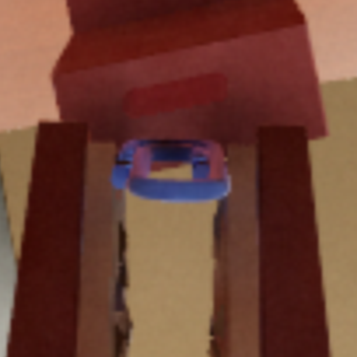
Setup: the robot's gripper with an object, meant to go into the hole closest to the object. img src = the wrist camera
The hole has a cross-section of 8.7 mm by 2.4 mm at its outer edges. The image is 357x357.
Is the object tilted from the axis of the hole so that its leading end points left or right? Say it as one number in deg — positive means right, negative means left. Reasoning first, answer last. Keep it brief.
Leading end at (172, 145)
20 mm back along its center line: (170, 175)
If it were straight, that would be at (168, 207)
The difference has a component of 1.4 px right
At about 15.09 px/mm, that's 1.4 / 15.09 = 0.1 mm
Its rear end leans asin(0.1 / 20) = 0° that way
So: 0
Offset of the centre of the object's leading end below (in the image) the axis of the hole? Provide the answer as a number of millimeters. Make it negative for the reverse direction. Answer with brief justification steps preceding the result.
Leading end at (172, 145), hole at (175, 95)
Gap along the axis ≈ 3.2 mm
Pushed straight in, it lands at (173, 137)
Its miss has a component of 42.3 px down in the image
Scale that way ≈ 12.23 px/mm
Offset = 42.3 / 12.23 = 3.5 mm
So: 3.5
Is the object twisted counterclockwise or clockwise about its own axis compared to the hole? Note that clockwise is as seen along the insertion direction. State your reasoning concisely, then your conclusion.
Across its leading end, its midline runs from (135, 144) to (209, 146)
Matched to the hole, that would run from (136, 153) to (209, 138)
So it's rolled about 13° clockwise
So: clockwise
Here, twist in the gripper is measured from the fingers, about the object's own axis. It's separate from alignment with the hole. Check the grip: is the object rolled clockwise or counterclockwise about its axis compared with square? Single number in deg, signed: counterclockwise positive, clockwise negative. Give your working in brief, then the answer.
Across its leading end, its midline runs from (135, 144) to (209, 146)
Square in the fingers, that would run from (135, 145) to (209, 146)
So it's rolled about 1° clockwise
So: -1
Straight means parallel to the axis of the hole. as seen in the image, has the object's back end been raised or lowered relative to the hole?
it's been raised.
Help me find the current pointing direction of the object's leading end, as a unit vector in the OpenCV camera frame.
[0.03, -0.07, 1.00]
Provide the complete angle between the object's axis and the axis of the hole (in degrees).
6 degrees
